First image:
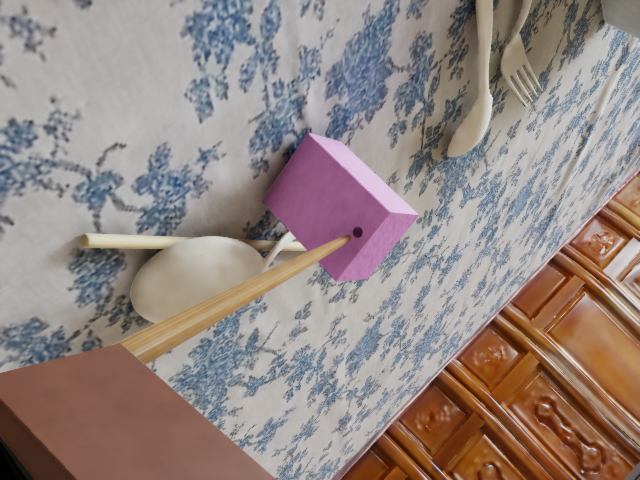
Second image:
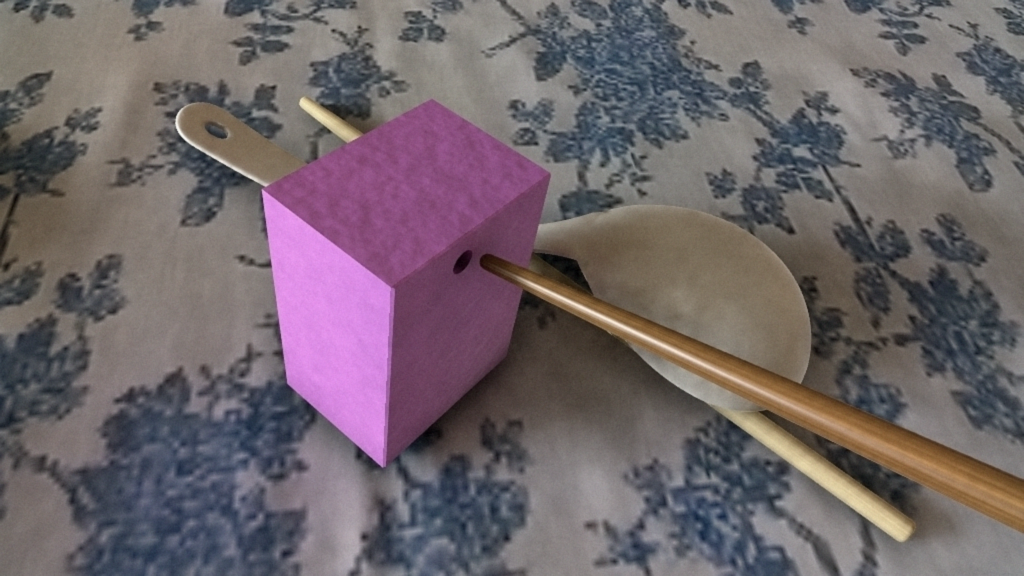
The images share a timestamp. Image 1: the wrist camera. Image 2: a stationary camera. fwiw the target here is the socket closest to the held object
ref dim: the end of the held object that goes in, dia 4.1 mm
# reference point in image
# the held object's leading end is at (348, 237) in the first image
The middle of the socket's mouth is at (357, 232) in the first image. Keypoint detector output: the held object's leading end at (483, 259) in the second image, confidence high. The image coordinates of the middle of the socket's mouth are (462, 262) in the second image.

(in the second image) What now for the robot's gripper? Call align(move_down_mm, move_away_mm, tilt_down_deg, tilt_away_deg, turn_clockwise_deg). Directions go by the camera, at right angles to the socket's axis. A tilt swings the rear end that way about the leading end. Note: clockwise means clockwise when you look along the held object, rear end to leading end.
align(2.5, -3.7, 8, 14, 0)
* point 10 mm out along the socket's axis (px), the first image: (346, 232)
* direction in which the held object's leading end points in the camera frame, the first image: [0.32, -0.15, 0.94]
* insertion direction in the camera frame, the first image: [0.54, 0.01, 0.84]
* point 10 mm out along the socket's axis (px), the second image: (505, 292)
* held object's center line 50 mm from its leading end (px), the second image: (737, 375)
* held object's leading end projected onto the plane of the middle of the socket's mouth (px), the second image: (477, 255)
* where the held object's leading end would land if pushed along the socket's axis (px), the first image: (350, 237)
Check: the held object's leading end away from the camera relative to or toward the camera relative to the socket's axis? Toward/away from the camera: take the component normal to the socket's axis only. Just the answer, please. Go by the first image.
away
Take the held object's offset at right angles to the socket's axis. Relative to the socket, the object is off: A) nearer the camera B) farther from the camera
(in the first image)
B
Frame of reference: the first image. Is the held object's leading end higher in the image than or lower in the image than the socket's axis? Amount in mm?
lower, 2.4 mm
